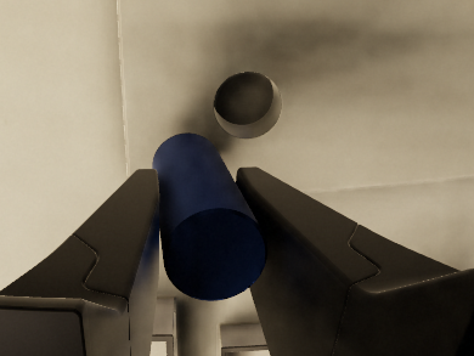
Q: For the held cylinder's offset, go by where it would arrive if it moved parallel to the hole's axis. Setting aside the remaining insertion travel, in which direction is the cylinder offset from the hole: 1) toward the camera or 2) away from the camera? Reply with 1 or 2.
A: 2

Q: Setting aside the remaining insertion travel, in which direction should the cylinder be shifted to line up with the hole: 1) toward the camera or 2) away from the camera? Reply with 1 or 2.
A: 1

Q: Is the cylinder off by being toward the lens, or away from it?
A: Away from the lens, 9.9 mm.

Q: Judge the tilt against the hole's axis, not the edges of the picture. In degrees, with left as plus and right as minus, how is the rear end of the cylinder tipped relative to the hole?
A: -6°

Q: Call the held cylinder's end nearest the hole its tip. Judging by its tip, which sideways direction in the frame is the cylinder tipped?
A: Left

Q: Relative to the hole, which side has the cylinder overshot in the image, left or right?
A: Left
